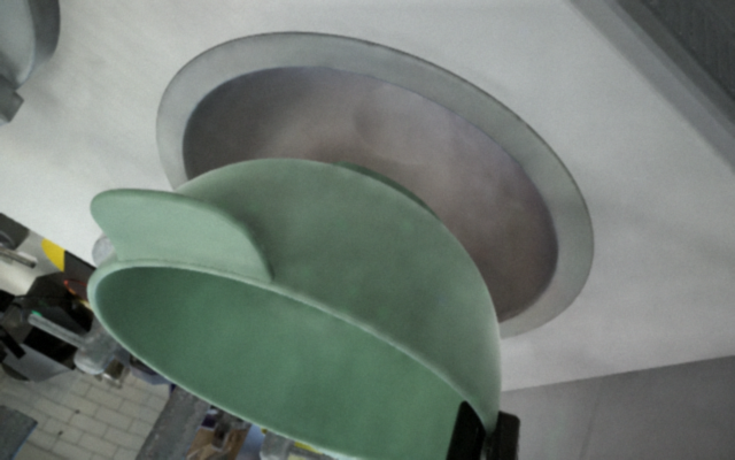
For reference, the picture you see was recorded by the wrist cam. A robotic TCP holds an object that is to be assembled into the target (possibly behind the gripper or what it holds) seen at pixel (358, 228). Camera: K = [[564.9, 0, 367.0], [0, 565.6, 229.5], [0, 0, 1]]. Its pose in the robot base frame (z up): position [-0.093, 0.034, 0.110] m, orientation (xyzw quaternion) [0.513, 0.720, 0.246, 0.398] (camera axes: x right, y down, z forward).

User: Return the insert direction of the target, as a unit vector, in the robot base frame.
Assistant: [0.00, 0.00, -1.00]
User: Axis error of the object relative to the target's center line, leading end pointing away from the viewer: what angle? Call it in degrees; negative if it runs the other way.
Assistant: -1
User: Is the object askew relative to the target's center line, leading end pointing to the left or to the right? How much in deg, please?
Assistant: Left, 1 degree
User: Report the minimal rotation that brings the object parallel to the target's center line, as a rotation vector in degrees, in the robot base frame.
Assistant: [1, -1, 0]
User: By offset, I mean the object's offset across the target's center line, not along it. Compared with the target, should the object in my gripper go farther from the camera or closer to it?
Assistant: It should go farther from the camera.
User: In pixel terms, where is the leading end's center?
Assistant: [349, 233]
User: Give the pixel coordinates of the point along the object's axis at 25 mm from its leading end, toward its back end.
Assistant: [323, 295]
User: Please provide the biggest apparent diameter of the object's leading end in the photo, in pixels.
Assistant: 215 px
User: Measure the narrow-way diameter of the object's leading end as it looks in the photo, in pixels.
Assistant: 117 px
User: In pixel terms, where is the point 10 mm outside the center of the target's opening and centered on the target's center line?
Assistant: [349, 249]
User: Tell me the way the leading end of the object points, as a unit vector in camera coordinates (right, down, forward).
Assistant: [0.31, -0.78, 0.55]
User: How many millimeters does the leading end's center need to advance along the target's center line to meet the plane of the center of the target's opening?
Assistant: 14.0 mm
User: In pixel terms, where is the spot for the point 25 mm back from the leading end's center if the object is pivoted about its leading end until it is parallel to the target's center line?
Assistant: [322, 294]
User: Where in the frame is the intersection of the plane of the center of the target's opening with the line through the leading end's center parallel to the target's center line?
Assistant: [363, 202]
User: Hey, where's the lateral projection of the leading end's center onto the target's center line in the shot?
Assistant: [345, 258]
